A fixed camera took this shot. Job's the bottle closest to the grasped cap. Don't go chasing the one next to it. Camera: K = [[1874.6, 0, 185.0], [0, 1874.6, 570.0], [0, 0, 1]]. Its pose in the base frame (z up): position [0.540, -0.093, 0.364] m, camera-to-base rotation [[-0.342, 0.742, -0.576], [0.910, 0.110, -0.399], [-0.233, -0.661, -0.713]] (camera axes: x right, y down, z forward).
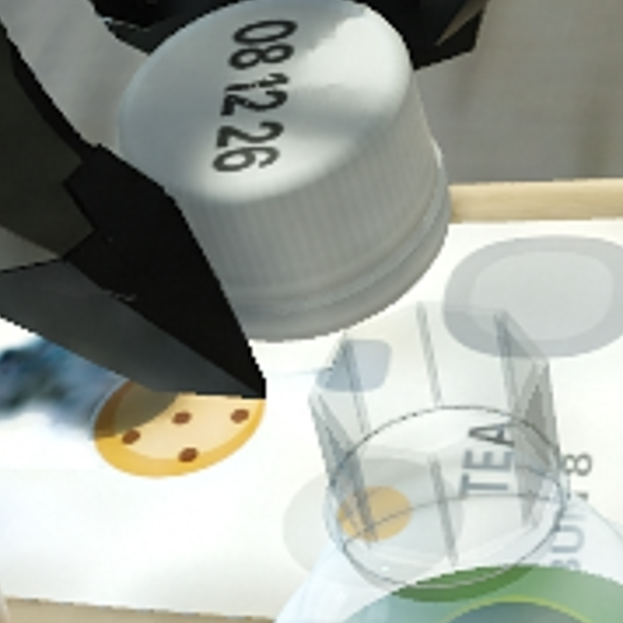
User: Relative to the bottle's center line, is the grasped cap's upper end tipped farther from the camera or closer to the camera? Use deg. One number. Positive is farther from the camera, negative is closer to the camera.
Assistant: -6

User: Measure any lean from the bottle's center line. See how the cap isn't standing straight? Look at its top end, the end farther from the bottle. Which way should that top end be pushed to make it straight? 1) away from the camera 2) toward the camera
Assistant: 1

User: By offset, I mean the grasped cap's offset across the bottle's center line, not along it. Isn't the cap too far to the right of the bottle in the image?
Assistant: No

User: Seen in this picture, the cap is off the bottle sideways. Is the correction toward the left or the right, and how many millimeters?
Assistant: Toward the right, 9.5 mm

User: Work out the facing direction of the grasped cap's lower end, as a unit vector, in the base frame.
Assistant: [-0.12, 0.01, -0.99]

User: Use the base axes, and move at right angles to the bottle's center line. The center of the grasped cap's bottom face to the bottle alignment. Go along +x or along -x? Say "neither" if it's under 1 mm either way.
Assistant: +x

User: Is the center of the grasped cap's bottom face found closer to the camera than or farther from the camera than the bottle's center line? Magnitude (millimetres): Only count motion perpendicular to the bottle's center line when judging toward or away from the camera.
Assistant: 6.9 mm farther

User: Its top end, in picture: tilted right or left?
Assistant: left

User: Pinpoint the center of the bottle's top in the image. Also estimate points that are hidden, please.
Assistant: (425, 377)

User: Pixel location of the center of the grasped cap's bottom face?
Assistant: (305, 235)

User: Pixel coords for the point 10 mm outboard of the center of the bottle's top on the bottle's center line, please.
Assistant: (412, 309)

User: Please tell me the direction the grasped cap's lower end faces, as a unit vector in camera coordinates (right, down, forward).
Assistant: [0.28, 0.57, 0.77]

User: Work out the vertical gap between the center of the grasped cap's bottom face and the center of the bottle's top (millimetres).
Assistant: 17.7

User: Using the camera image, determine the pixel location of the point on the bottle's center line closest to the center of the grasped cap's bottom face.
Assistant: (401, 253)

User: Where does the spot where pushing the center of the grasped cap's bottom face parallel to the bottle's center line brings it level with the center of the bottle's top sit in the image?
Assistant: (334, 357)

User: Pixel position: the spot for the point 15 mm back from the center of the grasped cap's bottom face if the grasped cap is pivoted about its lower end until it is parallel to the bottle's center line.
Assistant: (277, 119)
